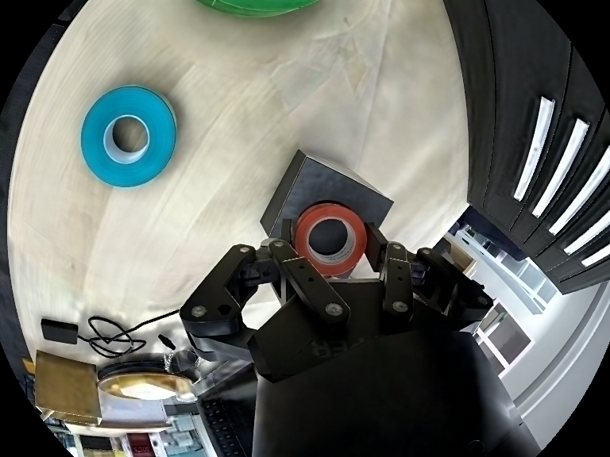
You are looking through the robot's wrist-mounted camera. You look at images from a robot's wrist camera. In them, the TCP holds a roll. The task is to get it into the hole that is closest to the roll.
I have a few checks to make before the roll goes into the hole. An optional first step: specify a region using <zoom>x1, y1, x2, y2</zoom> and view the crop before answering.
<zoom>270, 180, 390, 300</zoom>
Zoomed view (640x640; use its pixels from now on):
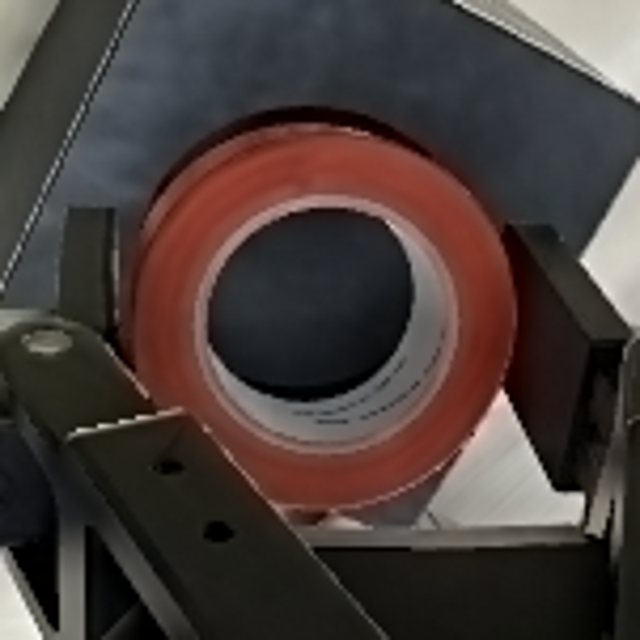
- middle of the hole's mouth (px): (305, 268)
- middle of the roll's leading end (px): (306, 296)
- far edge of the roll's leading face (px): (345, 457)
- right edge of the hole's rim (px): (469, 229)
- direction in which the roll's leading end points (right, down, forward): [-0.05, -0.17, 0.98]
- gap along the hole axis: 13.9 mm
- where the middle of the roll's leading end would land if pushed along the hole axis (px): (299, 263)
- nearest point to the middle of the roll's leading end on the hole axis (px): (313, 301)

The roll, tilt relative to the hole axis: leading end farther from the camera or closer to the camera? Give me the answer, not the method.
farther

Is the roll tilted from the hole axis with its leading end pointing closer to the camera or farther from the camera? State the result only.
farther

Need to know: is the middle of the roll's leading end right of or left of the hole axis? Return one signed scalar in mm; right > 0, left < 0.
-0.8
